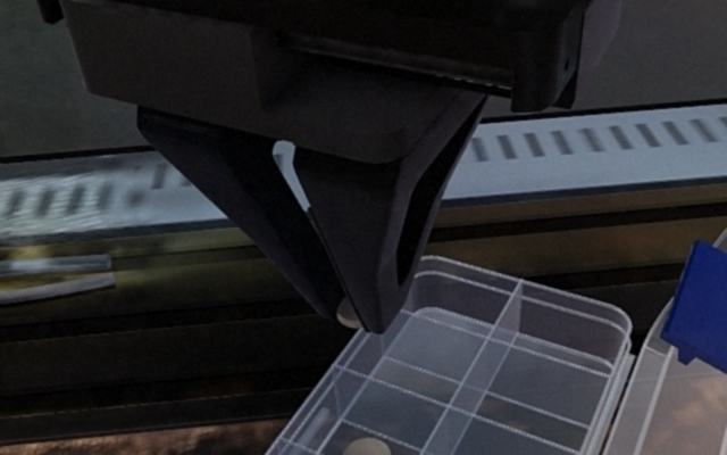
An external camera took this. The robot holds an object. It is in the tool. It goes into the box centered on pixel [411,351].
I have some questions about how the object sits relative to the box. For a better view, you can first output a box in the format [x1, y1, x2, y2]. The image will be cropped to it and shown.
[100, 45, 510, 455]
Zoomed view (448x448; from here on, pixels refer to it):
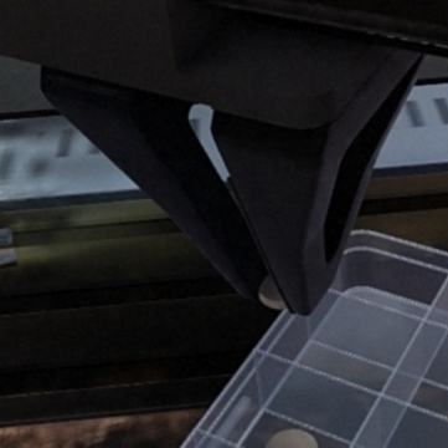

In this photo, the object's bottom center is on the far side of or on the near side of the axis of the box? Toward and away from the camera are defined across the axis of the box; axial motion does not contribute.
far side

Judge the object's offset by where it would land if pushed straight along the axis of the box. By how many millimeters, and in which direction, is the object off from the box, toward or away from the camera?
12.5 mm away from the camera
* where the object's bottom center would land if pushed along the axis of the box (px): x=284, y=300
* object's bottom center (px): x=284, y=295
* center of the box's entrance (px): x=340, y=334
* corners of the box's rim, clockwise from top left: x=305, y=284, x=421, y=320, x=379, y=392, x=256, y=349
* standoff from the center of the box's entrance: 1.4 mm
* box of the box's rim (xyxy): [256, 284, 421, 392]

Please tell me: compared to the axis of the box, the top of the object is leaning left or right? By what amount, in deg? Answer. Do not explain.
0°

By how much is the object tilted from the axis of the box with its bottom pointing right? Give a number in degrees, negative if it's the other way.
0

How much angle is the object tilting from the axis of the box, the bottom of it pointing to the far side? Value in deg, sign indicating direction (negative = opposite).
1

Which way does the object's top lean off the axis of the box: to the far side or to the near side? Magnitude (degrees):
1° to the near side

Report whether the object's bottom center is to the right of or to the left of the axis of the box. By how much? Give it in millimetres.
12.6 mm left
